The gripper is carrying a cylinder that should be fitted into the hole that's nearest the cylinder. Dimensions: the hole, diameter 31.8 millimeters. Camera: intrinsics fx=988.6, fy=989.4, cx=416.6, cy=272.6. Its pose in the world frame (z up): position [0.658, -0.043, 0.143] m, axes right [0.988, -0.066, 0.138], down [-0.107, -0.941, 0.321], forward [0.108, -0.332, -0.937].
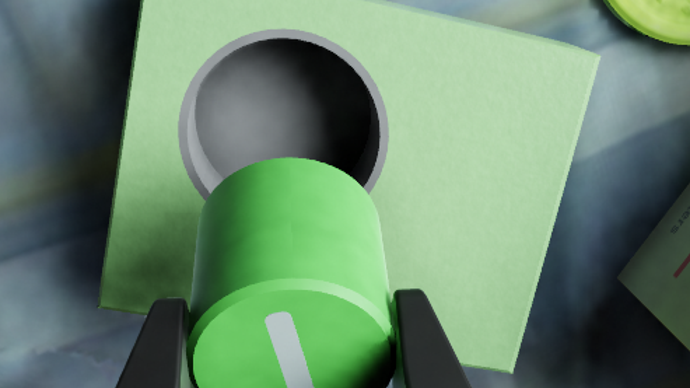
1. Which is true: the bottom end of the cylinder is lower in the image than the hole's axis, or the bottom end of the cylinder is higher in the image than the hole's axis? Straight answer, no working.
Lower
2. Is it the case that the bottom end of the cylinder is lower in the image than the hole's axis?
Yes
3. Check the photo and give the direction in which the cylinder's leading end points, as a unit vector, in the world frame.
[0.04, 0.34, -0.94]
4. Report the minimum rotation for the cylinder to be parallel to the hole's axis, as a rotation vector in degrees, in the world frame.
[-20, 2, 0]
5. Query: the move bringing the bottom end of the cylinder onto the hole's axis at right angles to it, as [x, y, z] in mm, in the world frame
[0.7, 11.8, 0.0]
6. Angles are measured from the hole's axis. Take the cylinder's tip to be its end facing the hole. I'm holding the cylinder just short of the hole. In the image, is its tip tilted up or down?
Up
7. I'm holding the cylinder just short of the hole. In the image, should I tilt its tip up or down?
Down
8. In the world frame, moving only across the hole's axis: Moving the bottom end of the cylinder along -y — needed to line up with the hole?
No
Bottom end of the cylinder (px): (290, 230)
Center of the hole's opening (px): (285, 135)
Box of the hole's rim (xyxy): [187, 38, 379, 227]
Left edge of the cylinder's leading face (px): (198, 233)
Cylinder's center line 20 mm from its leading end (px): (292, 315)
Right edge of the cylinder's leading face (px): (379, 228)
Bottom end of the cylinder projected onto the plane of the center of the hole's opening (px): (288, 204)
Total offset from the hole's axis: 12 mm
